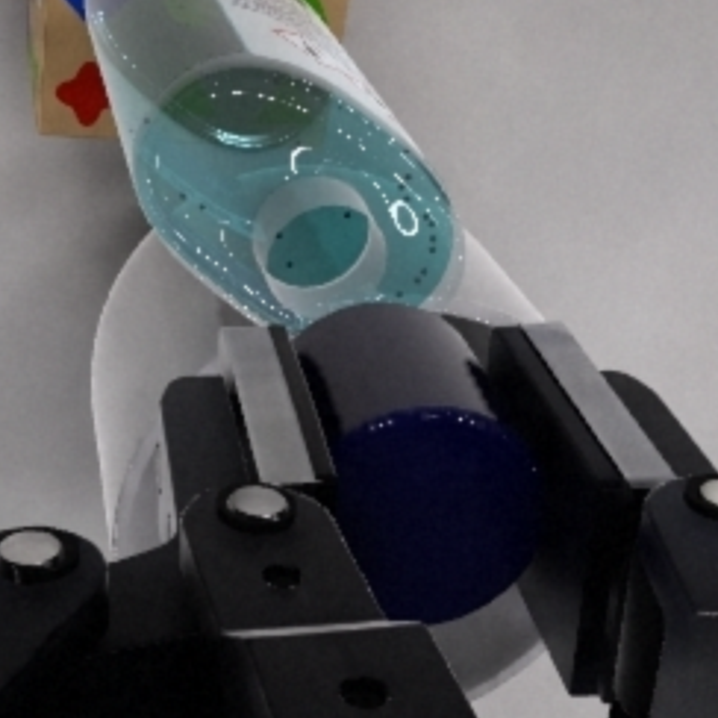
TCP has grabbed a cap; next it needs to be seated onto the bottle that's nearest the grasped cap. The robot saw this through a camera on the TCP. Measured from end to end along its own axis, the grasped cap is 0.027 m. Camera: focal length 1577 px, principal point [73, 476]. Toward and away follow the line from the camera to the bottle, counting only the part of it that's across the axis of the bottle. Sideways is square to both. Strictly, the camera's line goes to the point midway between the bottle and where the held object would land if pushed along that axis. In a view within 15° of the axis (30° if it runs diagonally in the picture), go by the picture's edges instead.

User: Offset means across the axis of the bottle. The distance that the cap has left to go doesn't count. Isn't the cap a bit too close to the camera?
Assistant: No
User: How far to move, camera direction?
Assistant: 3.2 mm toward the camera.
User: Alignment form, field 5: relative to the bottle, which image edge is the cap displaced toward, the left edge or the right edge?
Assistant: Left edge
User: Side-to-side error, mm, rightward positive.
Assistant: -2.9 mm
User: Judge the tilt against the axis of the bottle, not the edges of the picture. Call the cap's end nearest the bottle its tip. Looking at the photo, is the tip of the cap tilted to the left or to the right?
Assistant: To the right.
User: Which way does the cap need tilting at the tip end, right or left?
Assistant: Left
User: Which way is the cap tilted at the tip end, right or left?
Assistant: Right
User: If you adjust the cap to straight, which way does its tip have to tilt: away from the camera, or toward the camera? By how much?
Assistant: Toward the camera, 3 degrees
